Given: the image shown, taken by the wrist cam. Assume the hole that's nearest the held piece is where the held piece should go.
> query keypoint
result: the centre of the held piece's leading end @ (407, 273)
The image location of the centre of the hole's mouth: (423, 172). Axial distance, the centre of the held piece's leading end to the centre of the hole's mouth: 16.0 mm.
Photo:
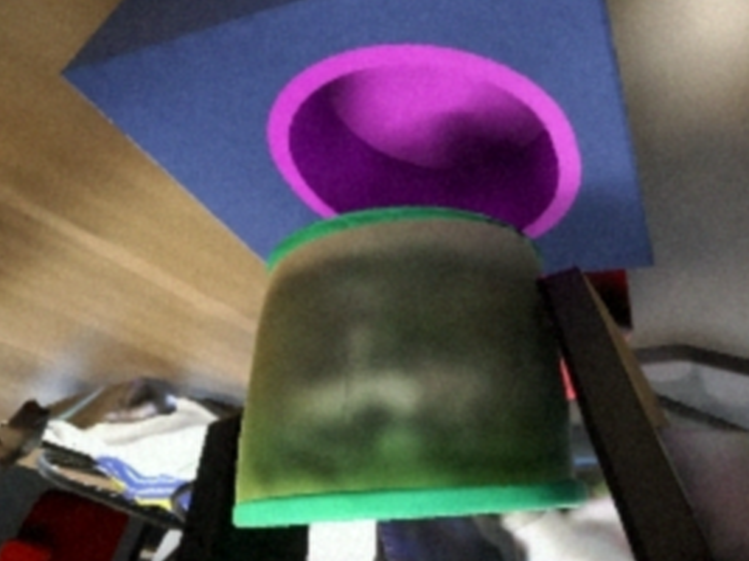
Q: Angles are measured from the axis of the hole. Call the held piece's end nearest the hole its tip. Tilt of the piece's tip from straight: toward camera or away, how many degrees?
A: Toward, 5°
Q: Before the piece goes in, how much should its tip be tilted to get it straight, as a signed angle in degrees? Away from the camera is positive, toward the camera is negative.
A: +5°
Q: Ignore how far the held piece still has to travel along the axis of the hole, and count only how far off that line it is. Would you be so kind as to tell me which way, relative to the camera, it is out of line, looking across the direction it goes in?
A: Away from the camera
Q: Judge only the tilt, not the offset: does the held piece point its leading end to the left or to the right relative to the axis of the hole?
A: Left
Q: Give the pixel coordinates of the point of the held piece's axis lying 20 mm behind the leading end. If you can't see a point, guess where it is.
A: (411, 393)
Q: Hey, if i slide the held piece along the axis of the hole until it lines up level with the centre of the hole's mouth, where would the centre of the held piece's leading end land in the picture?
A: (418, 201)
